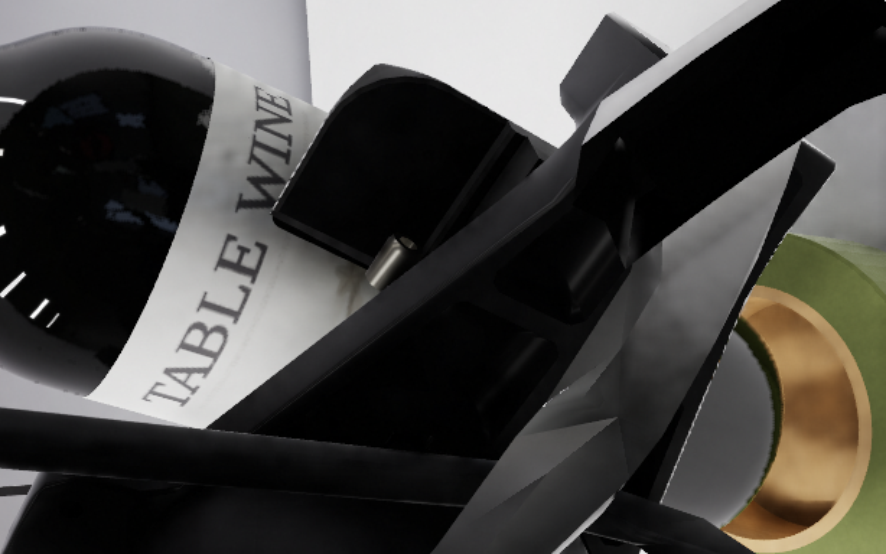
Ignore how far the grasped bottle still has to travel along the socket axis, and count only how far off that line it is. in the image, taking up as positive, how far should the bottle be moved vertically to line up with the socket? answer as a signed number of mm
+0.8 mm

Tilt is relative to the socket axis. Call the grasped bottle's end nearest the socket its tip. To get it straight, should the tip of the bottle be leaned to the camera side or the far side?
Lean it 2° to the far side.

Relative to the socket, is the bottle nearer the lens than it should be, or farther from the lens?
Nearer

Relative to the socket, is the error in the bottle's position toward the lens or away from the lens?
Toward the lens

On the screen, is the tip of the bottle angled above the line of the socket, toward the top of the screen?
No

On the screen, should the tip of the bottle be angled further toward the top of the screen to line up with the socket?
Yes

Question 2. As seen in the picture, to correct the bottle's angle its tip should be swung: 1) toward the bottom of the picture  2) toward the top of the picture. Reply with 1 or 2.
2
